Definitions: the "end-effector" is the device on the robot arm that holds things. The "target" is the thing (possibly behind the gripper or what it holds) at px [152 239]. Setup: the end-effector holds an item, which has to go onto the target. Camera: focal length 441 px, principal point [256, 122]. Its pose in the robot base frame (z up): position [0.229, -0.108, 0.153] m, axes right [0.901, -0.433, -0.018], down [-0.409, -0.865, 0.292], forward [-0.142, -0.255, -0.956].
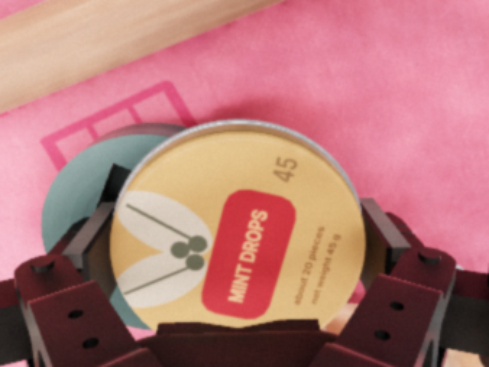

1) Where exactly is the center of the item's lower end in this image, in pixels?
[239, 239]
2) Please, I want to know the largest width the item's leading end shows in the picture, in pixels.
251
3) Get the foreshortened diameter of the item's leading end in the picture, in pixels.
223
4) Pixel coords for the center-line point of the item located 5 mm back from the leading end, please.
[239, 247]
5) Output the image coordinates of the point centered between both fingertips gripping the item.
[239, 223]
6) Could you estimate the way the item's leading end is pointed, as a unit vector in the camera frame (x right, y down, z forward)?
[-0.04, -0.27, 0.96]
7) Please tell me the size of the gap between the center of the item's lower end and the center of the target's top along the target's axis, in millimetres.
7
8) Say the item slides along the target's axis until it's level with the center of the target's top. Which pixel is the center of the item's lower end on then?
[240, 227]
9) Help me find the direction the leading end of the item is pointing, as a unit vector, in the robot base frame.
[-0.06, 0.00, -1.00]
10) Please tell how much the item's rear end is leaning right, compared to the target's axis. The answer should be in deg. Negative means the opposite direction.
3
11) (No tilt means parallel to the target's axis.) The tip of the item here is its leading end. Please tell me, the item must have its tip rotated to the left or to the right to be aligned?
To the right.
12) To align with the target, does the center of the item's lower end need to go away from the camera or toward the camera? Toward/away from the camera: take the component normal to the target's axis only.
away
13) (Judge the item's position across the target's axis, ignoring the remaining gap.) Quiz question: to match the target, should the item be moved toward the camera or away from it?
Away from it
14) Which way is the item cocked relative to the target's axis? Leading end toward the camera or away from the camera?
away
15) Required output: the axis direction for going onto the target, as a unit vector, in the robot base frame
[0.00, 0.00, -1.00]
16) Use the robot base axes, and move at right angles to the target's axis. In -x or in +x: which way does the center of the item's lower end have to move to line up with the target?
-x
